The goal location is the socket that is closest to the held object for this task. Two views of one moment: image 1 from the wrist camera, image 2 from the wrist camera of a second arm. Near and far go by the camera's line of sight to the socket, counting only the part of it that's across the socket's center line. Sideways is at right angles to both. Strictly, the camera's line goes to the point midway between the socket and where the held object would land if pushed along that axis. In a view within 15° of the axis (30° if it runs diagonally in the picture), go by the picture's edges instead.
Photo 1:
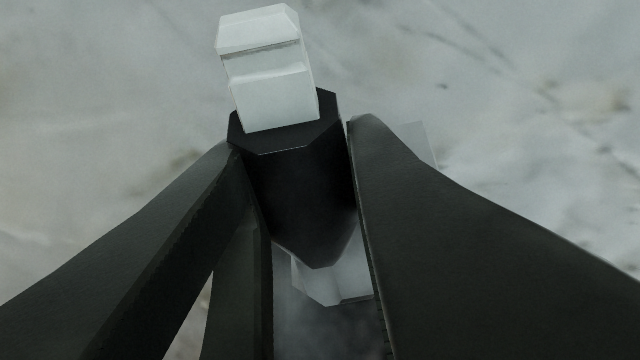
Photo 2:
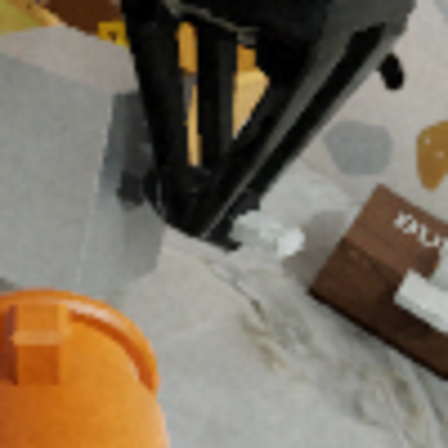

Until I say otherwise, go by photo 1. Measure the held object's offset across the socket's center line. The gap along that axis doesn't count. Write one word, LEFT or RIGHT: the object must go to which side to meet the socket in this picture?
RIGHT
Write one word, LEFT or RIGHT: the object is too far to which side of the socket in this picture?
LEFT
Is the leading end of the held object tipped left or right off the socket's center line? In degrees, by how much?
1° left
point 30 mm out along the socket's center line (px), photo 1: x=310, y=141
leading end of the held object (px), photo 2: x=149, y=181
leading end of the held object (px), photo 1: x=321, y=250
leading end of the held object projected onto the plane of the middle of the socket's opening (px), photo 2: x=145, y=179
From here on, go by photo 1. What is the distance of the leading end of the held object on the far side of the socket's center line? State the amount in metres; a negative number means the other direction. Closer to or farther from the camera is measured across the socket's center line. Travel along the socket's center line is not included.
0.0022
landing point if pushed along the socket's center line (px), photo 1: x=323, y=254
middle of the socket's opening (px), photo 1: x=343, y=257
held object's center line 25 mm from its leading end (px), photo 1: x=292, y=151
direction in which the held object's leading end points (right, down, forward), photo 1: [0.20, 0.74, 0.65]
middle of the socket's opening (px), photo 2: x=139, y=177
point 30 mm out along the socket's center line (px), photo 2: x=227, y=212
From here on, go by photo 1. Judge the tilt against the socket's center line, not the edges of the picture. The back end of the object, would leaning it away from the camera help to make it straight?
No
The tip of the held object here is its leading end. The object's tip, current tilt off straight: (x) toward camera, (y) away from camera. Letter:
x
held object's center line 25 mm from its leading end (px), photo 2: x=220, y=213
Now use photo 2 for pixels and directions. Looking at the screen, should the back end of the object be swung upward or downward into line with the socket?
upward
